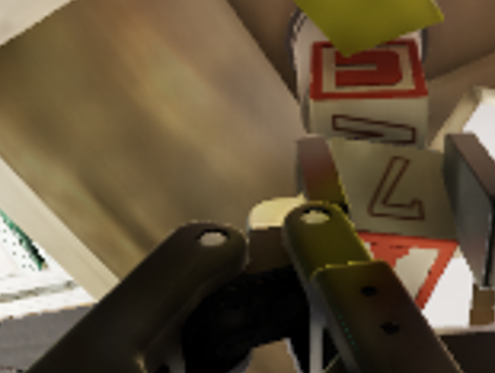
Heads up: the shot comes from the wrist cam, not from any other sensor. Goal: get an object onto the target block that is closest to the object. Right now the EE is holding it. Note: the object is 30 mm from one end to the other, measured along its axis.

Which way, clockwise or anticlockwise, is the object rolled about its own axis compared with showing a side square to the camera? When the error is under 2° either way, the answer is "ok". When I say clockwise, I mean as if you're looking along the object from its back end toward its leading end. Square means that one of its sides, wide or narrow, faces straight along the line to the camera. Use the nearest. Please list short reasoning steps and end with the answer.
Across its leading end, its midline runs from (316, 176) to (426, 189)
Square to the camera, that would run from (315, 188) to (429, 177)
So it's rolled about 18° clockwise
=> clockwise

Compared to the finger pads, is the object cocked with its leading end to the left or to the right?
right

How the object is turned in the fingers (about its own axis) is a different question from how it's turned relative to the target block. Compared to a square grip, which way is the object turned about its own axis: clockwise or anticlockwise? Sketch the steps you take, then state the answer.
Across its leading end, its midline runs from (316, 176) to (426, 189)
Square in the fingers, that would run from (315, 182) to (428, 183)
So it's rolled about 9° clockwise
=> clockwise

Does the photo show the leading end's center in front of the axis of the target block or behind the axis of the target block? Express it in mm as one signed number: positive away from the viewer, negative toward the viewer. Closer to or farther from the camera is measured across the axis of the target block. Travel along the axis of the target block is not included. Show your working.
Leading end at (372, 183), target block at (369, 146)
Gap along the axis ≈ 3.0 mm
Pushed straight on, it lands at (372, 175)
Its miss has a component of 29.4 px away from the viewer
Scale that way ≈ 3.0 px/mm
Offset = 29.4 / 3.0 = 9.8 mm
=> 9.8

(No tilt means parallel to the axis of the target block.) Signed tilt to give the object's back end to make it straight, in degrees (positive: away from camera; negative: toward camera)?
-7°

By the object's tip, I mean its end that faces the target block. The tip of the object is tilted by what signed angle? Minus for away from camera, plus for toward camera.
+7°

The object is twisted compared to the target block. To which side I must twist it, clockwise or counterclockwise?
Counterclockwise

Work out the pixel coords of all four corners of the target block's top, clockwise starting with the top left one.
(308, 99), (430, 95), (425, 189), (314, 193)

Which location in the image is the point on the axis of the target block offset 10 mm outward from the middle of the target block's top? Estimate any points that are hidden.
(371, 170)

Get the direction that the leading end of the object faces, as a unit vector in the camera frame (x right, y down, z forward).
[0.02, -0.66, 0.75]

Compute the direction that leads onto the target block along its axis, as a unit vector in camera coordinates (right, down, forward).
[0.06, -0.57, 0.82]

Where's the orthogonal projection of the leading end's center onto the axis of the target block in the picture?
(370, 153)

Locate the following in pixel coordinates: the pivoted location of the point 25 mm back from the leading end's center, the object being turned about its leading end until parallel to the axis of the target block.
(377, 250)
